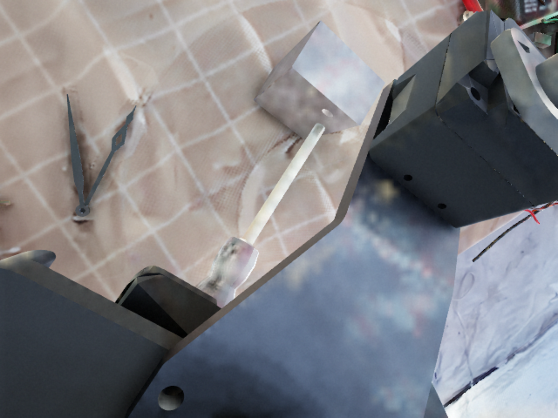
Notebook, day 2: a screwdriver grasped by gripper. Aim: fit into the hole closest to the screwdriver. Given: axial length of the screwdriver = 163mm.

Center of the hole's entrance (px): (327, 113)
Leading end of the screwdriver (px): (320, 127)
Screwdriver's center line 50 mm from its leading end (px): (279, 196)
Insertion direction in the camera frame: [0.51, -0.85, 0.10]
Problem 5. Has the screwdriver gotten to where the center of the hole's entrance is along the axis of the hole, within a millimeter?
No
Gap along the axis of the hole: 10 mm
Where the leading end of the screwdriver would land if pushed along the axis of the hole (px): (328, 113)
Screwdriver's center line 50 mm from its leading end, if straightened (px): (276, 200)
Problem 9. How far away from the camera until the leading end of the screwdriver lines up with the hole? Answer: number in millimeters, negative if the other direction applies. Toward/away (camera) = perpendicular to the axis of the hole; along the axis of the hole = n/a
0
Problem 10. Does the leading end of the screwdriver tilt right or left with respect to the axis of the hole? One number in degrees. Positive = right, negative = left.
-1
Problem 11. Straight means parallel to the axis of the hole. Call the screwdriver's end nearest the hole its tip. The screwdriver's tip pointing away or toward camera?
away
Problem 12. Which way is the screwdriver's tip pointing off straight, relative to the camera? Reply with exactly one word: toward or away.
away
